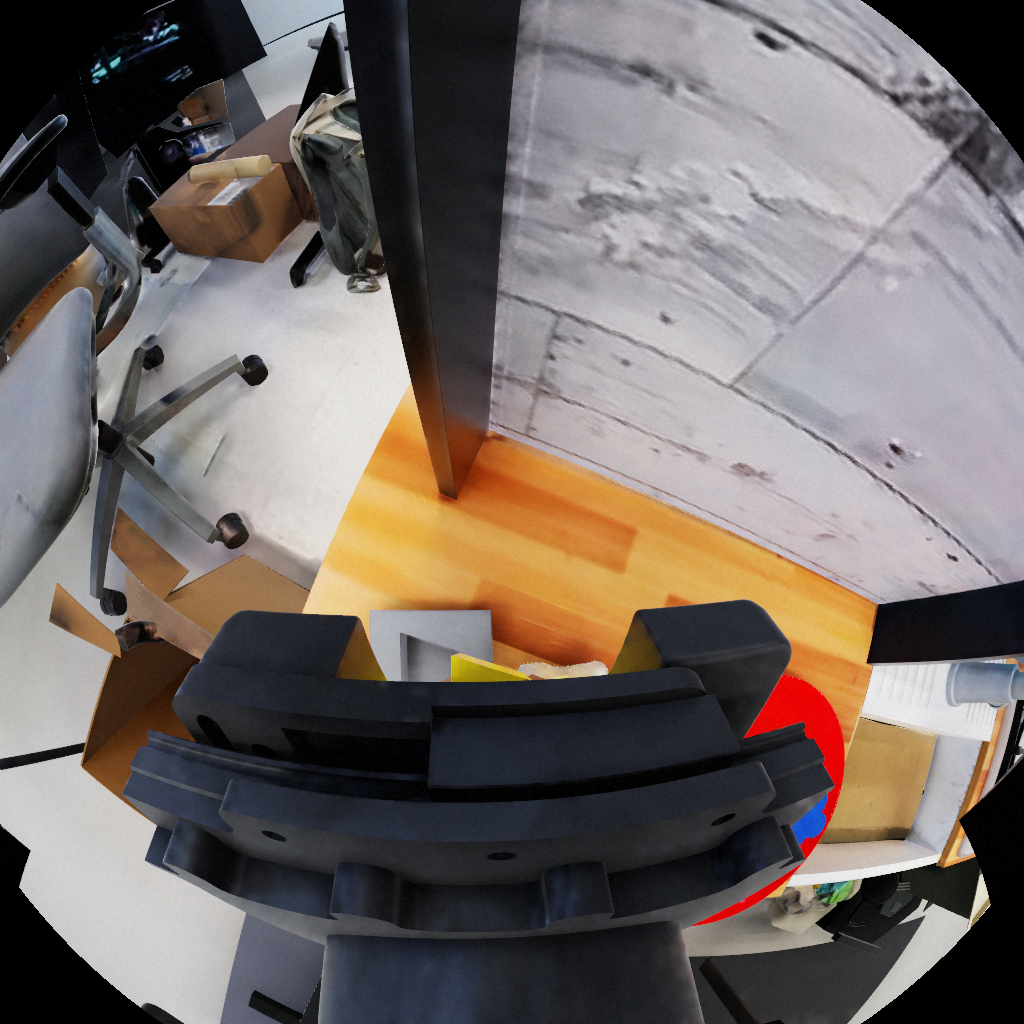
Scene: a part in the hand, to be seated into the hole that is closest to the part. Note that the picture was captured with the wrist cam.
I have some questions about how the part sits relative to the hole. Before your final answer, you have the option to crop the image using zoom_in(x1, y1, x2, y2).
zoom_in(350, 570, 640, 860)
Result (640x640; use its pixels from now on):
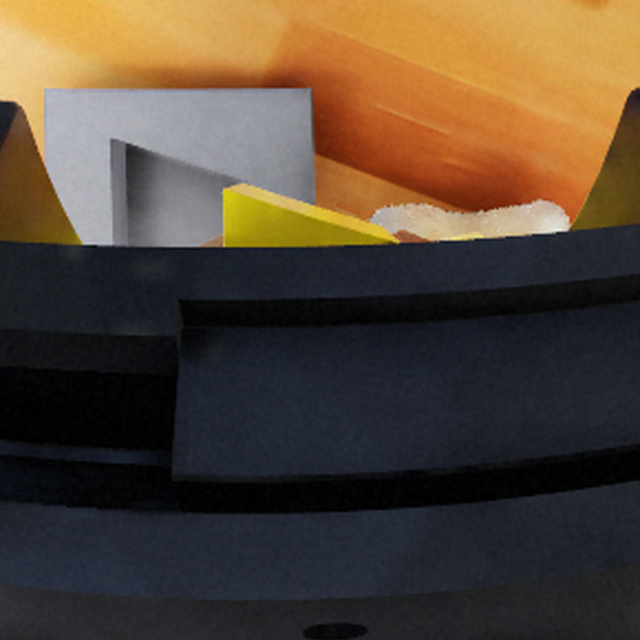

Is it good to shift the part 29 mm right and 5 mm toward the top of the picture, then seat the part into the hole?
Not yet. That move goes the wrong way. Swing the part's tail end 5° toward the bottom of the picture, pivoting on its leading end. Move the part 29 mm left and 5 mm toward the top of the picture. Then push it straight in.
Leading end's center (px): (315,304)
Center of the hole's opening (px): (181,252)
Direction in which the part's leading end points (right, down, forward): [-0.05, 0.30, 0.95]
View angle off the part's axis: 9°

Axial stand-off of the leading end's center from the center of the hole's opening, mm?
Unclear from nearly end-on: about 13 to 36 mm. A look from the side would settle it.
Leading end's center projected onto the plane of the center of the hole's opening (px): (312,275)
